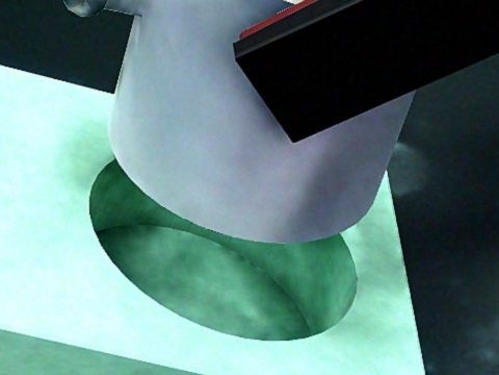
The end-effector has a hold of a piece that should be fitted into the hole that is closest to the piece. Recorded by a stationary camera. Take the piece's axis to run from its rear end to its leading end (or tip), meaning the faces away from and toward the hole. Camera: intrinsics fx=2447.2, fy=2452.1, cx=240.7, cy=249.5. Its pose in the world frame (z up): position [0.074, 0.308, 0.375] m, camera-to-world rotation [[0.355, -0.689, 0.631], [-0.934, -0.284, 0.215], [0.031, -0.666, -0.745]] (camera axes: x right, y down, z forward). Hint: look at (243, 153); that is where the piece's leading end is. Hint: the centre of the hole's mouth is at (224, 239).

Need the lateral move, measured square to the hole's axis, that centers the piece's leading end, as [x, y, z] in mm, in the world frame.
[-8.6, -4.8, 1.1]
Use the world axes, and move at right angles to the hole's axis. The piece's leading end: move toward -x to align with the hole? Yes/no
yes
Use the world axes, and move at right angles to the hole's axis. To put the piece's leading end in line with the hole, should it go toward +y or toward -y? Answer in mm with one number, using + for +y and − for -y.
-4.8
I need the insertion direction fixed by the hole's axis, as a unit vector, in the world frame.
[-0.26, 0.25, -0.93]
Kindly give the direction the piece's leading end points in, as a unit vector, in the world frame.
[-0.22, 0.15, -0.96]
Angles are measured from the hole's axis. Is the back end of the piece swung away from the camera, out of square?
No
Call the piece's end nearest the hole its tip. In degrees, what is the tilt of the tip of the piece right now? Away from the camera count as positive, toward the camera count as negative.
+2°
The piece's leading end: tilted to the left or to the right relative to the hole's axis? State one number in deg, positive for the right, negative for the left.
+6
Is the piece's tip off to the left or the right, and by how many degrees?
The right, 6°
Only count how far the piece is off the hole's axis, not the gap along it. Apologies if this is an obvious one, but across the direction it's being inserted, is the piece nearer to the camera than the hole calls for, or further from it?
further
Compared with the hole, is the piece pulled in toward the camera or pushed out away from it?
Pushed out
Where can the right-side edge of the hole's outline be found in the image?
(354, 301)
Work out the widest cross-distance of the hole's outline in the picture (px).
285
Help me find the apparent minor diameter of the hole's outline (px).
167
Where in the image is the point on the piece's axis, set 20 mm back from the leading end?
(268, 73)
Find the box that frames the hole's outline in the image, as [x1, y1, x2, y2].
[89, 145, 356, 341]
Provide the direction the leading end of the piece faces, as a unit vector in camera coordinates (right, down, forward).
[-0.25, 0.75, 0.61]
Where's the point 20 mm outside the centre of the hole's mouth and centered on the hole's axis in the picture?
(260, 165)
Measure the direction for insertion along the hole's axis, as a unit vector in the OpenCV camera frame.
[-0.35, 0.73, 0.59]
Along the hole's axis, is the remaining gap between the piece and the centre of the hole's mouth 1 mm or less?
no
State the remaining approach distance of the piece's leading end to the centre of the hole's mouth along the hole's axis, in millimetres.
14.8 mm
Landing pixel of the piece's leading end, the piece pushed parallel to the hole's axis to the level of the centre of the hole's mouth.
(217, 207)
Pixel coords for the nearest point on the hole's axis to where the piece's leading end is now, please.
(250, 184)
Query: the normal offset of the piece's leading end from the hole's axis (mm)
9.9
